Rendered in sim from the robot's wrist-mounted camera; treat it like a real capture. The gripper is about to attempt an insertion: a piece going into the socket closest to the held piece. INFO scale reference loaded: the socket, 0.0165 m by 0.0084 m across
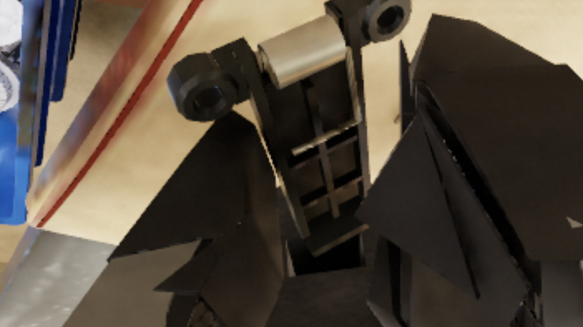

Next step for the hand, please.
Swing the piece's tail end 3.7° to the right, pivoting on its leading end. Turn it 21.3° clockwise, as seen from its tail end. Move the piece 3.2 mm to the left. Then slide it straight in.
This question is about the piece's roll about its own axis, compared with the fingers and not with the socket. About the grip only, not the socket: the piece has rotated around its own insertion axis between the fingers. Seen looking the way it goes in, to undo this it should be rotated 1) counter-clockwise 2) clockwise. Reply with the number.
2
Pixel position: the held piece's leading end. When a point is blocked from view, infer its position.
[338, 226]
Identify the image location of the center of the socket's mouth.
[325, 253]
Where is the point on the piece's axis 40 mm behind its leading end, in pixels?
[309, 85]
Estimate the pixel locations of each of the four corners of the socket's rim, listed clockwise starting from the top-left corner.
[286, 240], [360, 230], [366, 266], [288, 276]
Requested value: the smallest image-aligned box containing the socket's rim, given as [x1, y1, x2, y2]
[286, 230, 366, 276]
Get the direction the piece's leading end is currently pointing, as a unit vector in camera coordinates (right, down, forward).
[0.09, 0.56, 0.82]
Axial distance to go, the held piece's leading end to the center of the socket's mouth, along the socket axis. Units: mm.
11.8 mm
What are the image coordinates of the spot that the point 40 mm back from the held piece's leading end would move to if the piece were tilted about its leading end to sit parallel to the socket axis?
[329, 79]
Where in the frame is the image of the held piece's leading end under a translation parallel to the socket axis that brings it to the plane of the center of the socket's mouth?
[340, 251]
